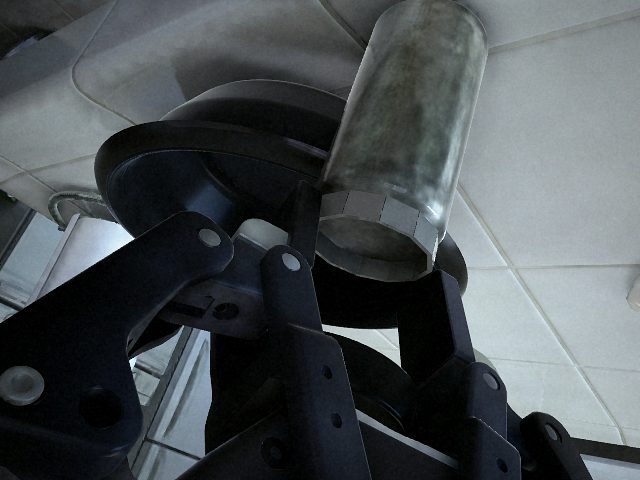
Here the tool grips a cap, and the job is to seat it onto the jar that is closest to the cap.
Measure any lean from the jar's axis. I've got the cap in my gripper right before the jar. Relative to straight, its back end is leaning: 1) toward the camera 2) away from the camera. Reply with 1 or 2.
1

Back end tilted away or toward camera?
toward

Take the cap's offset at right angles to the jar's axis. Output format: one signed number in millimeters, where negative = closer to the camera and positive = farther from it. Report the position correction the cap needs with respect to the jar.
3.0

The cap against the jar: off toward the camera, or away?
toward the camera

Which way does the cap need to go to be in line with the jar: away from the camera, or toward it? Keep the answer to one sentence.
It needs to go away from the camera.
